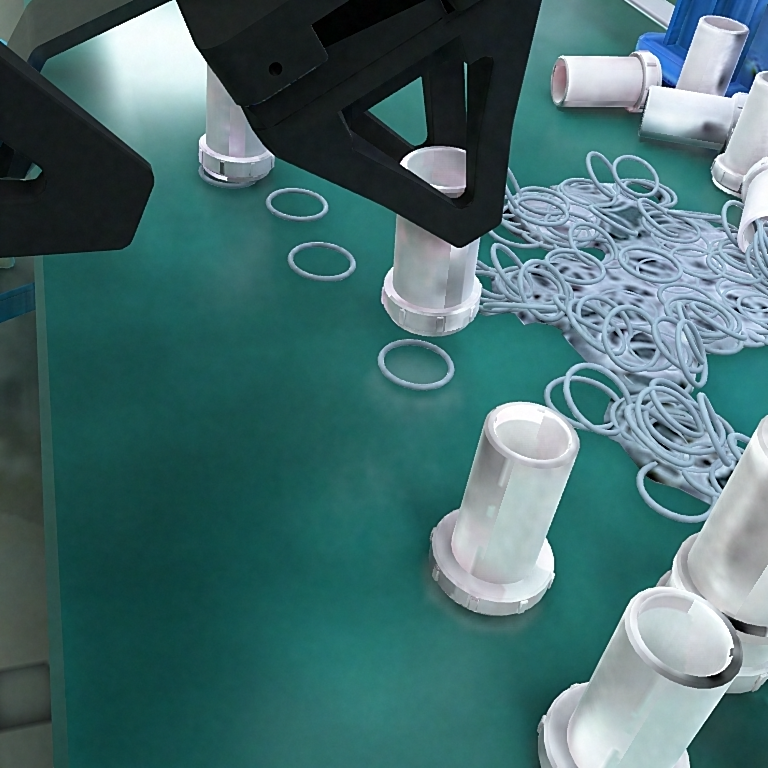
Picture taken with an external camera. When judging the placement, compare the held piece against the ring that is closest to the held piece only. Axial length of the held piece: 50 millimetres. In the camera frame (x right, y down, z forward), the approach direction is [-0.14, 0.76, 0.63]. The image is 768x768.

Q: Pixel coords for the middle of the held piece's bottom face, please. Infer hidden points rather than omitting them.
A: [430, 310]
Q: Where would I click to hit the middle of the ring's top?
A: [416, 362]
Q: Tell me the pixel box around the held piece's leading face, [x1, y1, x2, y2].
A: [387, 285, 472, 338]
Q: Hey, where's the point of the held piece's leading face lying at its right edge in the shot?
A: [472, 316]
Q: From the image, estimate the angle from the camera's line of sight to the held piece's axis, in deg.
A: 52°
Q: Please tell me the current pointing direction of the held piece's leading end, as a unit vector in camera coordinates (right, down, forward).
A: [-0.04, 0.73, 0.68]
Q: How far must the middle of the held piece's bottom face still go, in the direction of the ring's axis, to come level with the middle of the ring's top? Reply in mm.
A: 12.0 mm
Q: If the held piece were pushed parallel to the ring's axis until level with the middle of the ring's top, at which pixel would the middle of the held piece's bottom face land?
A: [423, 341]
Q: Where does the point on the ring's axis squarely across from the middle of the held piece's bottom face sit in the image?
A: [422, 331]
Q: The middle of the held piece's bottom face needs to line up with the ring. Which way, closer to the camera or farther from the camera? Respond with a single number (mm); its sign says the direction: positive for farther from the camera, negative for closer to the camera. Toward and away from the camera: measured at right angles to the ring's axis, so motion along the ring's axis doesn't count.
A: -11.6
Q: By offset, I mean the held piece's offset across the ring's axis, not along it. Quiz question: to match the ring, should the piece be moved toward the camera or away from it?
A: Toward it
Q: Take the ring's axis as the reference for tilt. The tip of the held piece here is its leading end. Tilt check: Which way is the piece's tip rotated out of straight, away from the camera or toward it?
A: The tip is rotated 4° away from the camera.
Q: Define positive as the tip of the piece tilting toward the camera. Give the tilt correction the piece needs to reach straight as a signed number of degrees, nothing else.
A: 4
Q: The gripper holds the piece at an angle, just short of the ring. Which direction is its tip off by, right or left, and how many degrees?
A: Right, 5 degrees
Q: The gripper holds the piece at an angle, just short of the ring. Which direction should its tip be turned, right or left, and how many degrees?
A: Left, 5 degrees
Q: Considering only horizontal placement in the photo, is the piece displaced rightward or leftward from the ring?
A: It's displaced rightward.
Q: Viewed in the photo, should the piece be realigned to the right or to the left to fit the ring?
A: Left
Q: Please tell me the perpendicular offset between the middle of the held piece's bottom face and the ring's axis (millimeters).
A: 11.7 mm
